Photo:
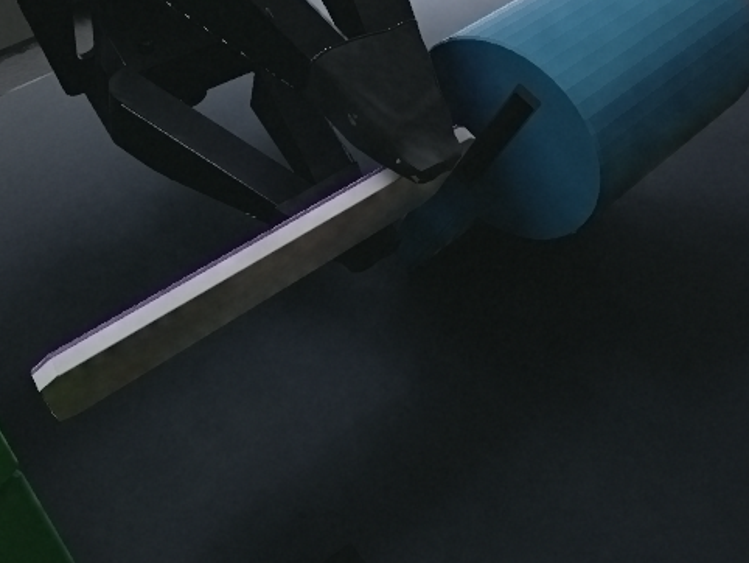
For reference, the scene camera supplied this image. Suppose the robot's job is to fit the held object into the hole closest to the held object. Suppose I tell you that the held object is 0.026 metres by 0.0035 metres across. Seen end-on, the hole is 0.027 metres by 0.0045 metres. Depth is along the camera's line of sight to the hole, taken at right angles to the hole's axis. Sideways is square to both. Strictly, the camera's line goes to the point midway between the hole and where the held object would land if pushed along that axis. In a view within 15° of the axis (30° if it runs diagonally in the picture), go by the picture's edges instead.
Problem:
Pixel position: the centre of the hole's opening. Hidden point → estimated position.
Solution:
[492, 141]

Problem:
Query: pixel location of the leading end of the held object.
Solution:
[448, 161]

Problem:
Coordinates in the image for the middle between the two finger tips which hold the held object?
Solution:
[391, 206]

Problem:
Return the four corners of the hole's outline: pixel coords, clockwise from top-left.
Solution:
[514, 91], [534, 109], [472, 184], [457, 168]

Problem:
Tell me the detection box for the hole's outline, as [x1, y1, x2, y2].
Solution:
[457, 91, 534, 184]

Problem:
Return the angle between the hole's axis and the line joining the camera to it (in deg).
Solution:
49°

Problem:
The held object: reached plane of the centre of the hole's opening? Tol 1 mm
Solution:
no

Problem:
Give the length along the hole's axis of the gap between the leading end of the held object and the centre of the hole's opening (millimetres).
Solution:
7.0 mm

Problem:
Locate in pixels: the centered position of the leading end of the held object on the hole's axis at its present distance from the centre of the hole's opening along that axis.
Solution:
[468, 158]

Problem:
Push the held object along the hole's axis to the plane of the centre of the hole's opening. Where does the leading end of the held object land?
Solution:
[472, 145]

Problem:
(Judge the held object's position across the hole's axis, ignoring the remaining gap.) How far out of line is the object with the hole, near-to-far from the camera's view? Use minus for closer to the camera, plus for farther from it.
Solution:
+5.3 mm

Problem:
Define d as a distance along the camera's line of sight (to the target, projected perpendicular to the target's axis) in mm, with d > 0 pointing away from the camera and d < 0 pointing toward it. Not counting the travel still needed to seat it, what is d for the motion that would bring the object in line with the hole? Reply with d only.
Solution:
-5.3

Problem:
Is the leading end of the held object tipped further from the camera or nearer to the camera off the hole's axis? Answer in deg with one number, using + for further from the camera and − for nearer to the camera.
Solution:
-1

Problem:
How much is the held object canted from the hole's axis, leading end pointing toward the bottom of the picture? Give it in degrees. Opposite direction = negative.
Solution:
+3
